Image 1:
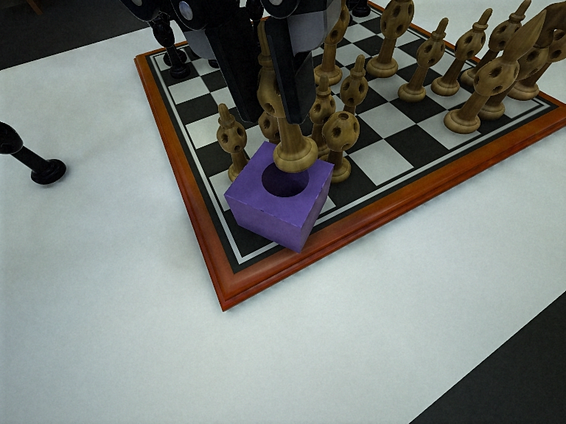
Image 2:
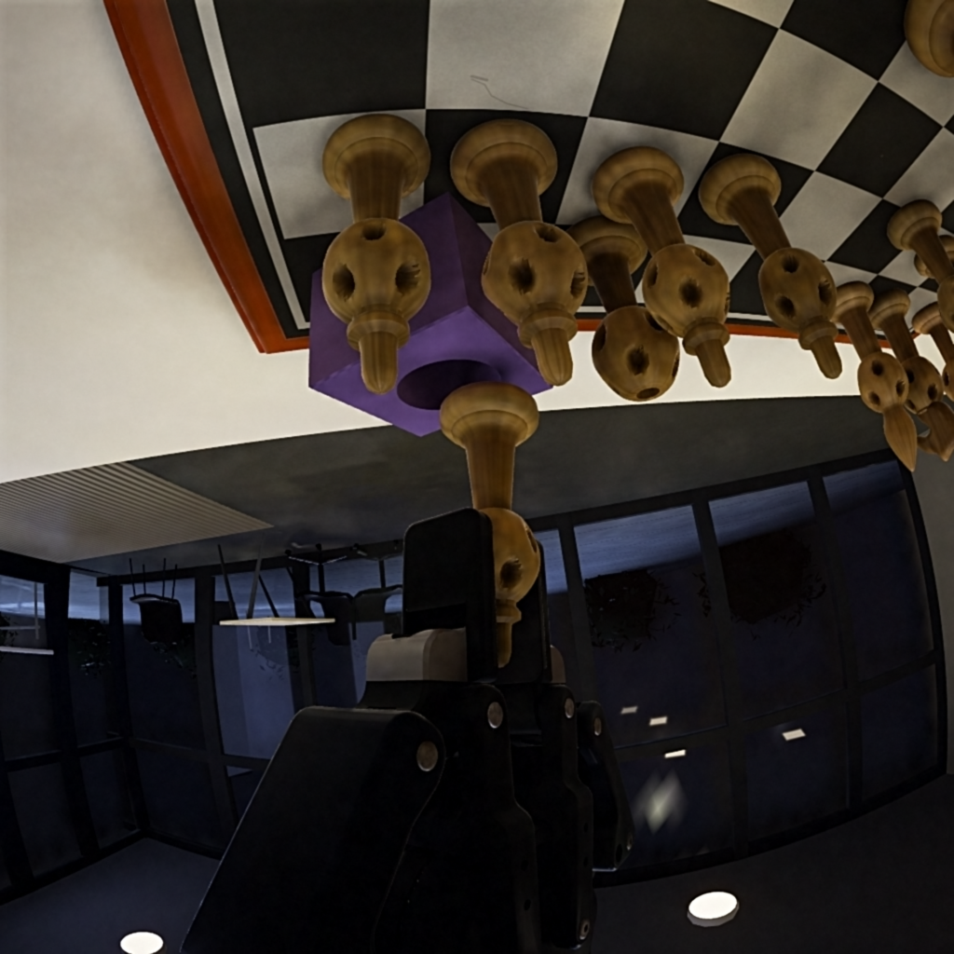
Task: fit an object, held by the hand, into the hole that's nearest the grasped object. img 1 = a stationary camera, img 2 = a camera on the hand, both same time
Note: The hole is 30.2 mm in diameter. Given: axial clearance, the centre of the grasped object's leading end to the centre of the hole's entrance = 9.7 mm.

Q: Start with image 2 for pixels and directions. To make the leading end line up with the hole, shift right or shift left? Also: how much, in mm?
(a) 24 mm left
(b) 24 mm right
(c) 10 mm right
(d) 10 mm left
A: d

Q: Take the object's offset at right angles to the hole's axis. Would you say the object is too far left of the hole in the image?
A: No

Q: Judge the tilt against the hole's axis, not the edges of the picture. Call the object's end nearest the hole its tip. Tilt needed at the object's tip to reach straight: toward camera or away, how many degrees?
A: Toward, 9°

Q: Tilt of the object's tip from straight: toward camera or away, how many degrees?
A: Away, 9°

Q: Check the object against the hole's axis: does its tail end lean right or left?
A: left

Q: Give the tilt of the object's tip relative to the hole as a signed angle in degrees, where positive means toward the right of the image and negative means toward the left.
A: +6°

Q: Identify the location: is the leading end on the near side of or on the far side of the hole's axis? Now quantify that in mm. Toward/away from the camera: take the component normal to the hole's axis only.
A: 2 mm to the near side

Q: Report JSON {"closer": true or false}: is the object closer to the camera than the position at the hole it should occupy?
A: {"closer": true}
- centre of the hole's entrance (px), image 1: [285, 177]
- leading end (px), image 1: [296, 157]
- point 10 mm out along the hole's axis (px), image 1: [284, 166]
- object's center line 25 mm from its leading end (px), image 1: [287, 122]
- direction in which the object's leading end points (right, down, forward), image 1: [0.22, 0.54, 0.81]
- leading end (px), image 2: [488, 408]
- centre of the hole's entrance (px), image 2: [448, 387]
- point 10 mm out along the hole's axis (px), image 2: [453, 418]
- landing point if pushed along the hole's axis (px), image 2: [483, 378]
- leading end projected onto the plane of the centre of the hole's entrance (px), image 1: [296, 167]

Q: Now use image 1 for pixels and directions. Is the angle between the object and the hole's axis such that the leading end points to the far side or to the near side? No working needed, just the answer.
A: near side

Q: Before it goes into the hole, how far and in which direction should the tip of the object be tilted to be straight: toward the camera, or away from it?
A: 4° away from the camera
